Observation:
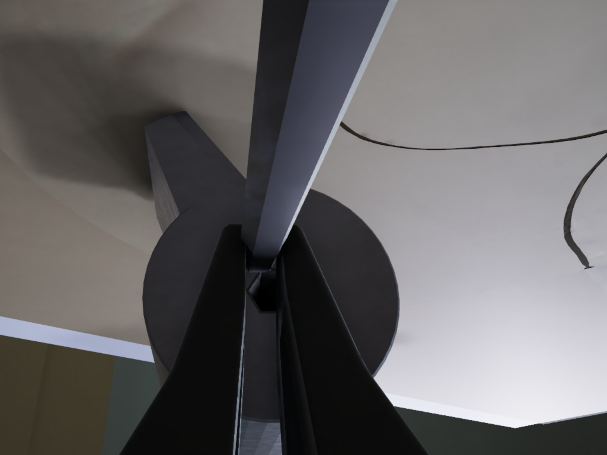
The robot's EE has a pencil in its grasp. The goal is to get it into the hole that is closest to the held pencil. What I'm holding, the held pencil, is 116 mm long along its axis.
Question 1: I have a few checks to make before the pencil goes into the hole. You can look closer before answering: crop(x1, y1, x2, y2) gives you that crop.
crop(60, 130, 380, 450)
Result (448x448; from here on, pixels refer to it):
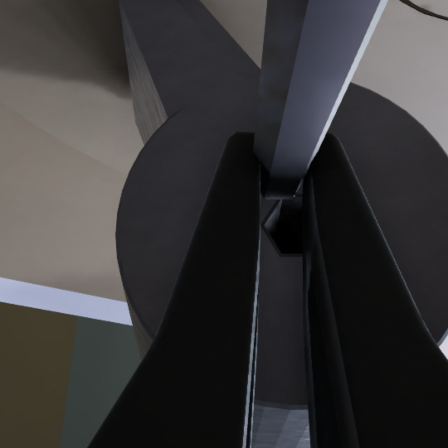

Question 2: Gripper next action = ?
Swing the pencil's rear end 15.8 deg away from the camera, pivoting on its leading end. Move the pencil 4 mm right and 6 mm away from the camera. Then slide it straight in.

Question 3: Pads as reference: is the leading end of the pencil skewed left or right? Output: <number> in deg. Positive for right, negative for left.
-0.7

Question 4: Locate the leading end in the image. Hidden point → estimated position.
[278, 175]

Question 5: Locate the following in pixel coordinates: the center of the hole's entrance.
[300, 224]

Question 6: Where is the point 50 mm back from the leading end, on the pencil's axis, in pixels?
[308, 69]

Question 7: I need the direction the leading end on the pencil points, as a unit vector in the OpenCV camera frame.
[-0.11, 0.20, 0.97]

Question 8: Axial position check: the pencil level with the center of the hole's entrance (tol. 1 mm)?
No

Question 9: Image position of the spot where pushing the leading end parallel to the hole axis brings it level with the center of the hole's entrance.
[265, 252]

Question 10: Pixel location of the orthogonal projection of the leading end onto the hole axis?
[319, 144]
